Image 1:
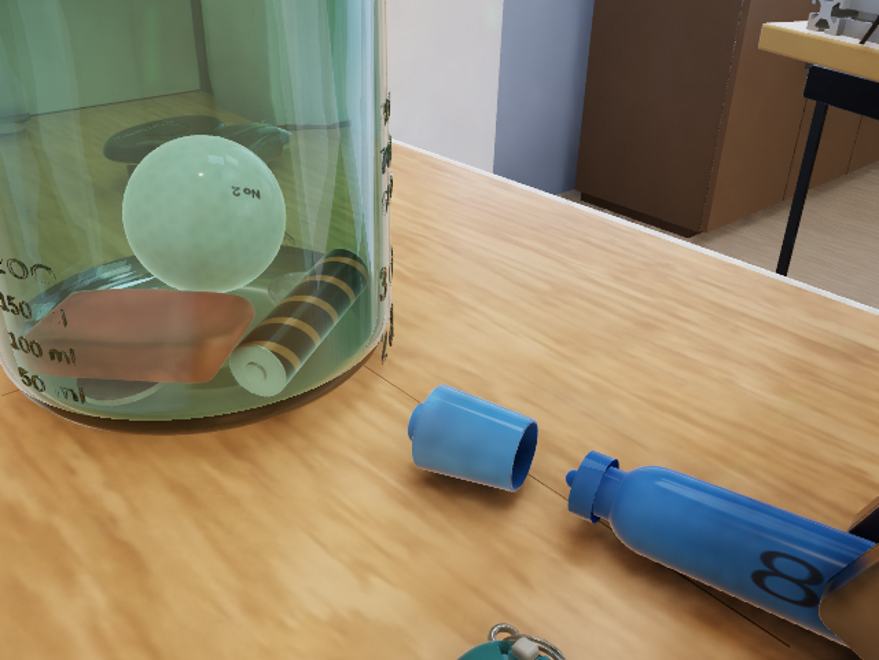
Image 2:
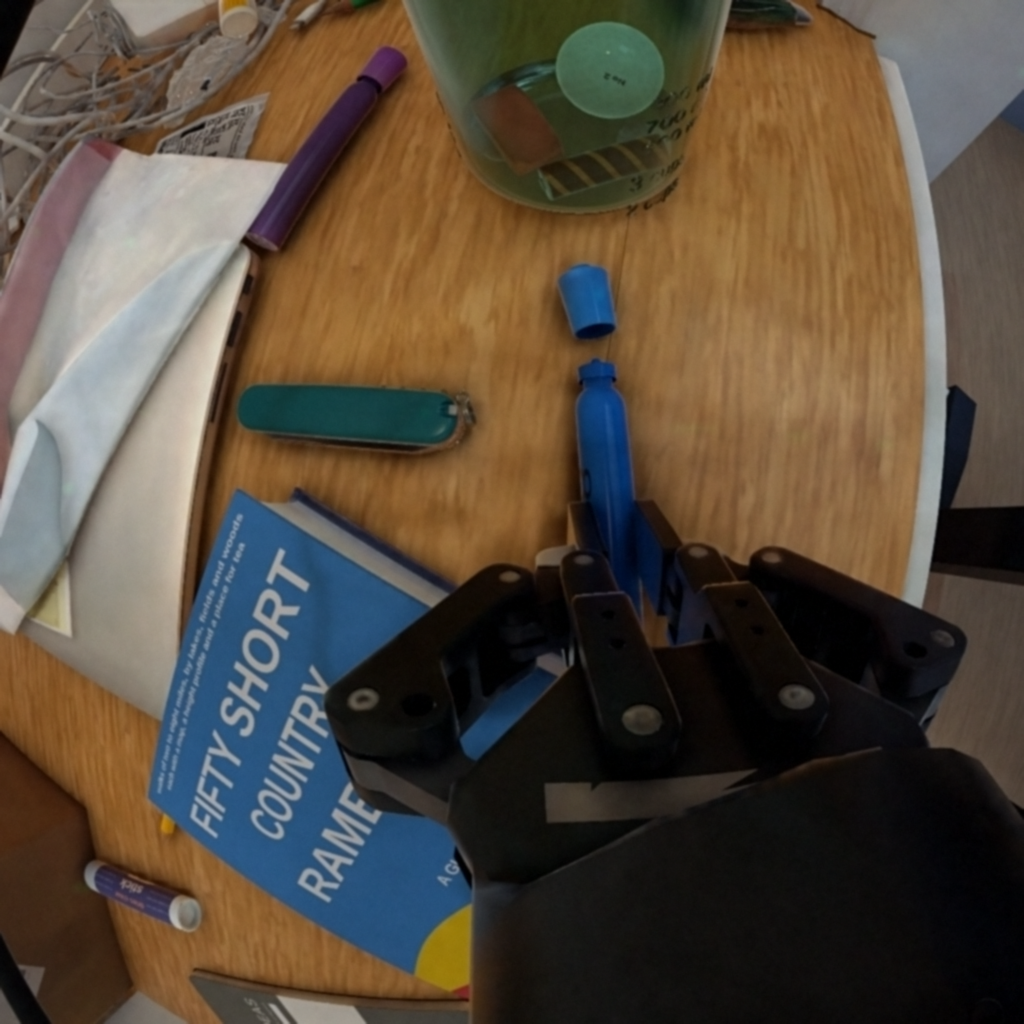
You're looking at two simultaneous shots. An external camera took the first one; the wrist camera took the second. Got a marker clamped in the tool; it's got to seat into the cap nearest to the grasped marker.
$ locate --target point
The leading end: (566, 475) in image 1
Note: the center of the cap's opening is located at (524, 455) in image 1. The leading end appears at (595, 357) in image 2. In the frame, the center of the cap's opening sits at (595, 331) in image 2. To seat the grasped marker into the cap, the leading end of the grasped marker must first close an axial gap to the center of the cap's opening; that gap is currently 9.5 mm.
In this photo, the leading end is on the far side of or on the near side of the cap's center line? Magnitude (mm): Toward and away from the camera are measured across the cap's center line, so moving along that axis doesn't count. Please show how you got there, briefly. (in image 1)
Image 1: leading end at (566, 475), cap at (524, 455)
Image 2: leading end at (595, 357), cap at (595, 331)
Let g be the gap along the axis, d the offset away from image 1's camera, and s the offset downward in image 1
s ≈ 1.3 mm
In image 1 it looks 8.8 mm out along the axis: 0.97 g + 0.26 d = 8.8
In image 2 it looks -2.1 mm across the axis (right is positive): 0.7 d - 0.71 s = -2.1
Solving: g = 9.5 mm, d = -1.7 mm
=> near side, 1.7 mm
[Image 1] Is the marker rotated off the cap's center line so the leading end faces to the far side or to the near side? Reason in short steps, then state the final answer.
If it were straight, the marker would be seen about 78° from end-on
It's seen about 74° from end-on
Its back end leans 78 - 74 = 4° to the near side, so its leading end points to the far side
=> far side
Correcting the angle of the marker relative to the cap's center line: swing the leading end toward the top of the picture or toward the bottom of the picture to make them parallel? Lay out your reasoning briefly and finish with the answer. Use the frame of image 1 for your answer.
Leading end at (566, 475)
30 mm back along its center line: (718, 536)
If it were straight, that would be at (722, 525)
The difference has a component of 11.6 px toward the bottom of the picture
At about 5.59 px/mm, that's 11.6 / 5.59 = 2.1 mm
Its back end leans asin(2.1 / 30) = 4° that way, so its leading end points toward the top of the picture
=> down
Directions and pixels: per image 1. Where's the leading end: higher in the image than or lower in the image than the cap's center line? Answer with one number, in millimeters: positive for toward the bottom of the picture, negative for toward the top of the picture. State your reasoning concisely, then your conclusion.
Leading end at (566, 475), cap at (524, 455)
Gap along the axis ≈ 9.5 mm
Pushed straight in, it lands at (520, 461)
Its miss has a component of 6.4 px toward the bottom of the picture
Scale that way ≈ 4.99 px/mm
Offset = 6.4 / 4.99 = 1.3 mm
=> 1.3
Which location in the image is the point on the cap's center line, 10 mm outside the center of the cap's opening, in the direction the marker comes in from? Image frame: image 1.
(571, 470)
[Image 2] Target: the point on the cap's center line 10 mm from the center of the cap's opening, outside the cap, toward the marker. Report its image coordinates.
(601, 358)
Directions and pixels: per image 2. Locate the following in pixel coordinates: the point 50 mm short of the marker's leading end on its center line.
(608, 504)
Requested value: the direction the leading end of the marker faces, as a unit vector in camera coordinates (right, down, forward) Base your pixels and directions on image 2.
[-0.07, -1.00, 0.02]
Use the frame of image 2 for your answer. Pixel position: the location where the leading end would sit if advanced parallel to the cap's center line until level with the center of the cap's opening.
(589, 332)
